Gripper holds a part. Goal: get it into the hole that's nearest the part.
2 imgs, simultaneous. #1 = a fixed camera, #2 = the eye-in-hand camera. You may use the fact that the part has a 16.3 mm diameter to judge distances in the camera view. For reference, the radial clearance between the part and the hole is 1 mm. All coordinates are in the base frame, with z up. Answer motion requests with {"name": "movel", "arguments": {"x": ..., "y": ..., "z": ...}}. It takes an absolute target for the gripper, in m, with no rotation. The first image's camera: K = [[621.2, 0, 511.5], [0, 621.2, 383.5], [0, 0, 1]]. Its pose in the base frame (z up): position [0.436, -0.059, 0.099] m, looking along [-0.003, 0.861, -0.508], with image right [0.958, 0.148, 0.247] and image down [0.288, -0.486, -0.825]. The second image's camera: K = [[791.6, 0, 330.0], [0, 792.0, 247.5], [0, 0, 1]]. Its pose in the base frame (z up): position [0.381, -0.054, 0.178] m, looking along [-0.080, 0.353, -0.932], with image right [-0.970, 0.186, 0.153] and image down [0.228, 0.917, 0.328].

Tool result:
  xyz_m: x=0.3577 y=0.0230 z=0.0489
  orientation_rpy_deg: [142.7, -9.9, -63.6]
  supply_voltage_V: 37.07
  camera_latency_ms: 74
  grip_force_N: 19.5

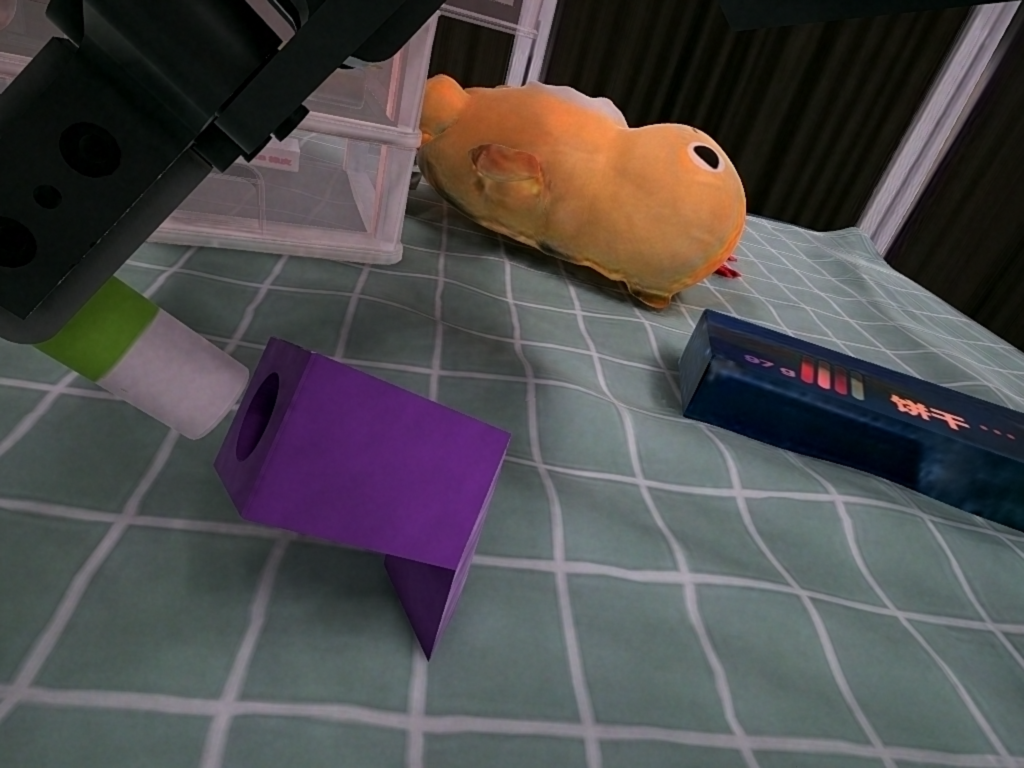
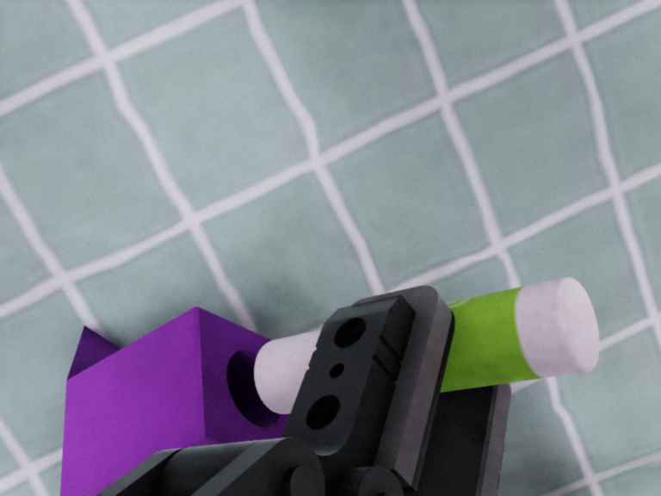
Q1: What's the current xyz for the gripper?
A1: x=0.3577 y=0.0230 z=0.0489
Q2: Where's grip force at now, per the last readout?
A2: 19.5 N
